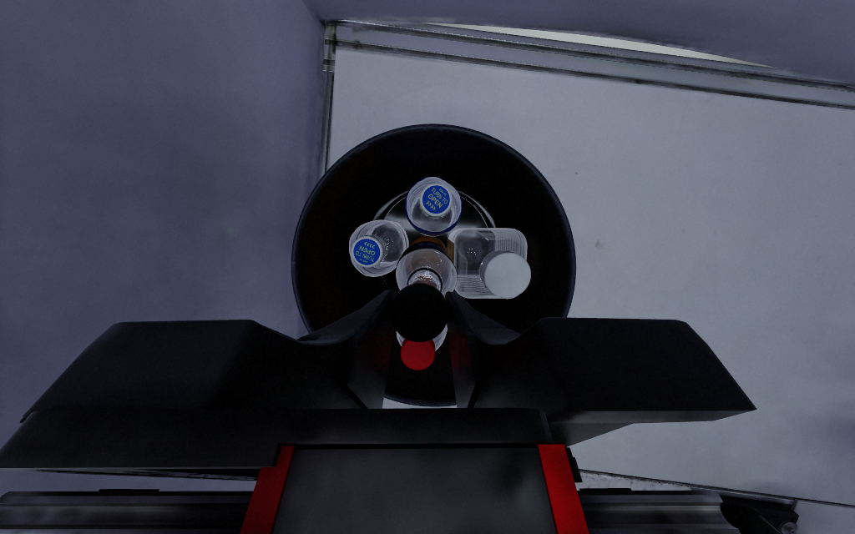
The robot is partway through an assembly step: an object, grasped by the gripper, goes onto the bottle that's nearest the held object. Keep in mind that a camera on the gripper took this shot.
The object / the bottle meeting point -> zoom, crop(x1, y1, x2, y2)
crop(350, 230, 480, 360)
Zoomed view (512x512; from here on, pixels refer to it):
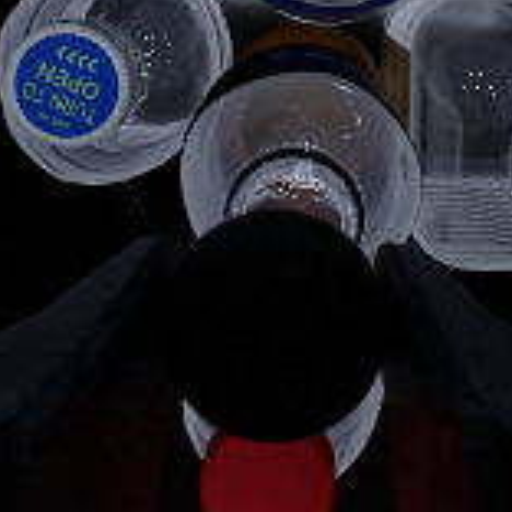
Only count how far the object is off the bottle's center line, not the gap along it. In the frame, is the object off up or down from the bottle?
up
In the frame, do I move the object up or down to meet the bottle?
down
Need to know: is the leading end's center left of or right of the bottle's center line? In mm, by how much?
0.8 mm right
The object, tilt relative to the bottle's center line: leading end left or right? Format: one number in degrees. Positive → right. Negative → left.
-2
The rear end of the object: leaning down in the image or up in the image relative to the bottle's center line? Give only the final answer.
Up
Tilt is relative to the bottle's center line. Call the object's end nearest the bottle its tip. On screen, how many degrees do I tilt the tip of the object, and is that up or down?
12°, up
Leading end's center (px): [276, 317]
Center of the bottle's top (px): [291, 231]
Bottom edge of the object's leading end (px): [275, 428]
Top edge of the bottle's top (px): [291, 172]
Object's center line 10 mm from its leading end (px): [273, 325]
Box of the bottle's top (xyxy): [231, 172, 351, 289]
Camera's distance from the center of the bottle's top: 21.1 cm
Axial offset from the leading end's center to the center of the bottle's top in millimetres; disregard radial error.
Unclear when looking along the axis: roughly 52 to 74 mm. A look from the side would settle it.
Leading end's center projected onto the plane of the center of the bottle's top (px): [295, 210]
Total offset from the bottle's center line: 4.4 mm
